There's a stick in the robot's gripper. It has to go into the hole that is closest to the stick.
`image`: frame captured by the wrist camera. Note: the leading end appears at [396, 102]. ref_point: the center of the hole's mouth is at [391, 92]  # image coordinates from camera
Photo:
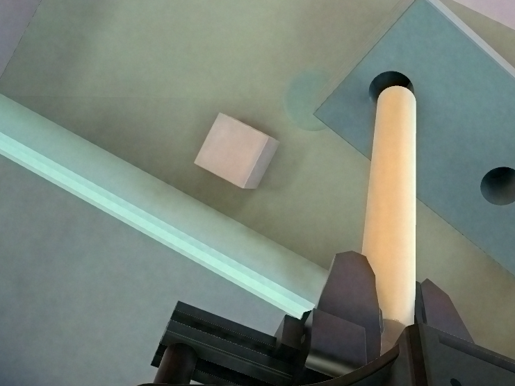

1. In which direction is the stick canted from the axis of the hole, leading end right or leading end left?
right
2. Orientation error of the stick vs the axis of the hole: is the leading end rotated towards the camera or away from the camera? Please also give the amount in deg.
towards, 10.1°
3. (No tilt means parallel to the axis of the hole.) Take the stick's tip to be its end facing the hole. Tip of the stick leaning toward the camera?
Yes
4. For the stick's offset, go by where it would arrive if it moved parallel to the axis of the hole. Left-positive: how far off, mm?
-2.0 mm
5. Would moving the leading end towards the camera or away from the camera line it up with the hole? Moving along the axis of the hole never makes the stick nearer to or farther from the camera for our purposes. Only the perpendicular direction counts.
towards
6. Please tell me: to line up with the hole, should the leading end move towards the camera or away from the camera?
towards
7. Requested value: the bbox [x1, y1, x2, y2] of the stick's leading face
[377, 85, 415, 118]
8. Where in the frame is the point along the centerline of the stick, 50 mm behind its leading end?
[393, 177]
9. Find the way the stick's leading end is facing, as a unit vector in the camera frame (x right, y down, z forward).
[0.09, -0.56, 0.82]
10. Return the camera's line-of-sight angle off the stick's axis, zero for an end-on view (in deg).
29.6°
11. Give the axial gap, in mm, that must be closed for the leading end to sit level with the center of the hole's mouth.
7.4 mm
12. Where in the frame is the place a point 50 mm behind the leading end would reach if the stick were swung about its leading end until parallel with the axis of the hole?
[399, 153]
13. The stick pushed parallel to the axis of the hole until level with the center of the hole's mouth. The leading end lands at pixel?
[396, 96]
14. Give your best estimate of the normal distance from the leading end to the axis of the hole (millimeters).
2.5 mm
